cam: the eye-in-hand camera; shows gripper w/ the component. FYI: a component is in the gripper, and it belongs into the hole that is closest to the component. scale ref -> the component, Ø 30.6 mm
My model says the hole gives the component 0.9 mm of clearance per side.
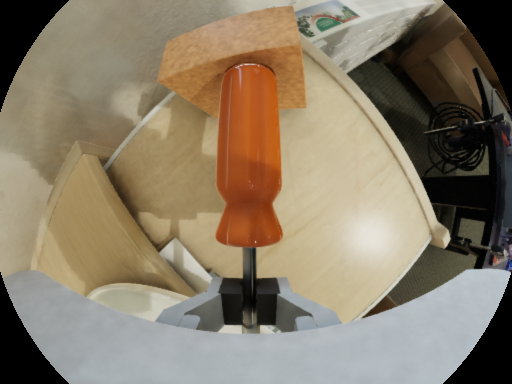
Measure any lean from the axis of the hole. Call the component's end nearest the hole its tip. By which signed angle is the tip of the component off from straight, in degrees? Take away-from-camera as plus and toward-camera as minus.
+8°
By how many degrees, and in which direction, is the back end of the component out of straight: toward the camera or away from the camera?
8°, toward the camera
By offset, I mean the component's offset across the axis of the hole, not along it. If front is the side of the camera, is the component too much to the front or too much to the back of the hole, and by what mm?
Too much to the front, 6.3 mm.
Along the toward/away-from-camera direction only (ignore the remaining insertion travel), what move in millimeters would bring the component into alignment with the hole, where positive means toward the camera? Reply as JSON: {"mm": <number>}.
{"mm": -6.3}
